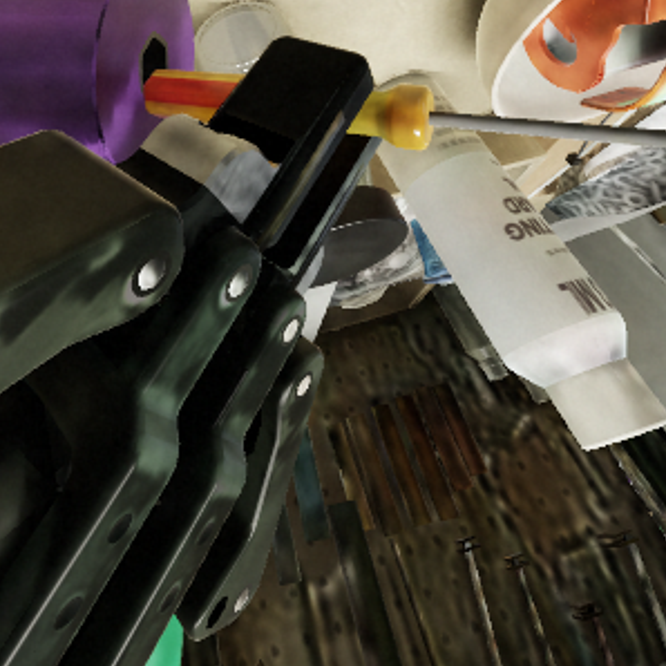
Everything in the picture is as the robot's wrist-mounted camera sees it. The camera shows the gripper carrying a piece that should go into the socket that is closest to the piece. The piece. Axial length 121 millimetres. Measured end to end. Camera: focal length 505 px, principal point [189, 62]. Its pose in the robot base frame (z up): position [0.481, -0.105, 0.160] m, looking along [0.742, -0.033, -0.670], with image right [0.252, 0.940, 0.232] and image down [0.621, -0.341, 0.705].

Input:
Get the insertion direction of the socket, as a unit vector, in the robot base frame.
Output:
[0.00, -0.86, -0.51]
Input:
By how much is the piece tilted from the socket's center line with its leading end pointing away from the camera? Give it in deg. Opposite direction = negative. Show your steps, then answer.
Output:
If it were straight, the piece would be seen about 65° from end-on
It's seen about 51° from end-on
Its rear end leans 65 - 51 = 14° nearer to the camera, so its leading end points further from the camera
=> 14
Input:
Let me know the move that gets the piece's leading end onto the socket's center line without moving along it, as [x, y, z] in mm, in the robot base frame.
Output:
[-2.3, 3.2, -5.5]
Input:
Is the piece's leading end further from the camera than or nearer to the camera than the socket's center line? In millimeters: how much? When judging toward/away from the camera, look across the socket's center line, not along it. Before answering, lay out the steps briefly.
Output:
Leading end at [156, 93], socket at [154, 66]
Gap along the axis ≈ 1.8 mm
Pushed straight in, it lands at [149, 92]
Its miss has a component of 3.0 px nearer to the camera
Scale that way ≈ 1.77 px/mm
Offset = 3.0 / 1.77 = 1.7 mm
=> nearer, 1.7 mm
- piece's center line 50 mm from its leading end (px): [366, 112]
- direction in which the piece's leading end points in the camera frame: [-0.81, -0.04, 0.58]
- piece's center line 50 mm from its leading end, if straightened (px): [375, 113]
